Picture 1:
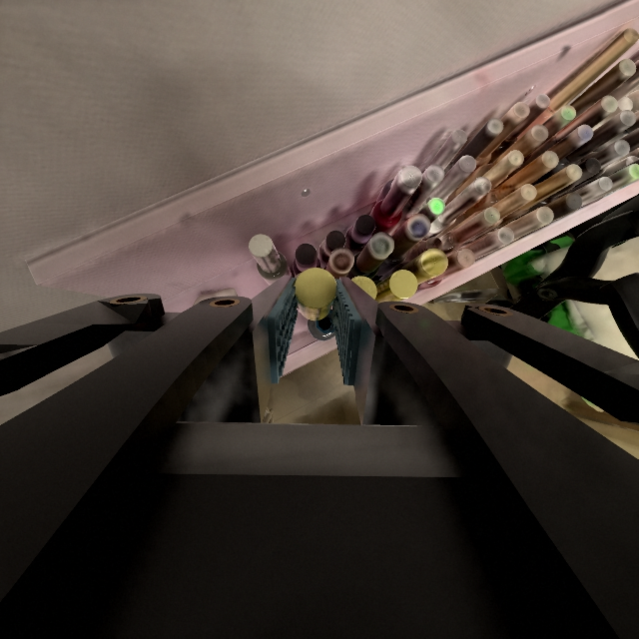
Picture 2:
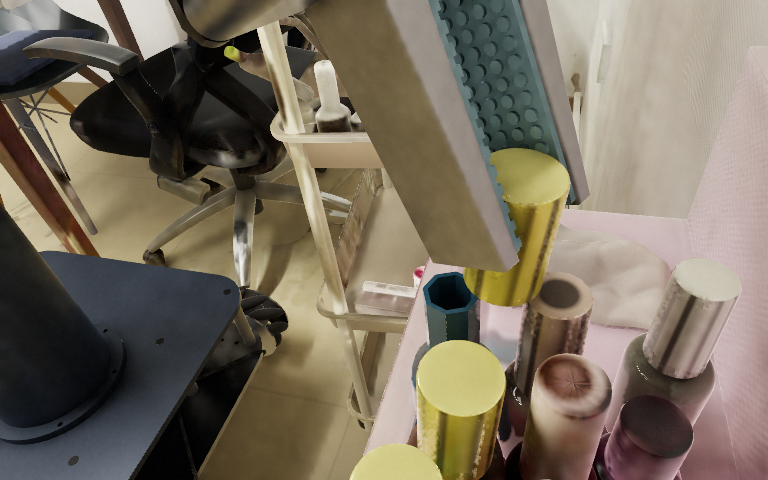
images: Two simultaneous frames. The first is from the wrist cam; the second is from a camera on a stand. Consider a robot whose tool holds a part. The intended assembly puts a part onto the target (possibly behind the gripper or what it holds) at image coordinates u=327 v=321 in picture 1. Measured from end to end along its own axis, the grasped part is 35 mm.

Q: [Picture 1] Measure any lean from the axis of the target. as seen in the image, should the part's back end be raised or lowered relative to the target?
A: it should be lowered.
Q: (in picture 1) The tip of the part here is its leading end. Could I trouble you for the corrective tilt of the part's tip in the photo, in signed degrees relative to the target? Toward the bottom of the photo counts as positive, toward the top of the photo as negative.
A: -6°
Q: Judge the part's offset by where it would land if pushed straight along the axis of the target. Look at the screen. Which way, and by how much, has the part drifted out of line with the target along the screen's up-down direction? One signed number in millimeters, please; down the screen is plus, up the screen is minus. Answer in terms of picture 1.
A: -10.7 mm
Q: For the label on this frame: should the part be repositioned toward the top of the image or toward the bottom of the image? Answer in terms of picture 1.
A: Bottom
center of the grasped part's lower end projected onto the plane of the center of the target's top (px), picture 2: (501, 291)
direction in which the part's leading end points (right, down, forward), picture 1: [-0.04, 0.16, 0.99]
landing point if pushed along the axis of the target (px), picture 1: (314, 305)
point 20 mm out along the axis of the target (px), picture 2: (449, 239)
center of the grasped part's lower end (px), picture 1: (314, 304)
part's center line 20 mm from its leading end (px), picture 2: (512, 223)
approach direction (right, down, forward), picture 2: [0.11, 0.74, 0.66]
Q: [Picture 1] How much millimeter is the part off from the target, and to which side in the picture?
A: 8.7 mm to the left
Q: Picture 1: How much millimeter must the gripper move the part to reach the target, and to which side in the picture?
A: 8.7 mm to the right
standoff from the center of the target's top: 5.8 mm
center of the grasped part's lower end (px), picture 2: (502, 276)
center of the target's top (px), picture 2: (451, 291)
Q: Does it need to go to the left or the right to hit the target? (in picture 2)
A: left
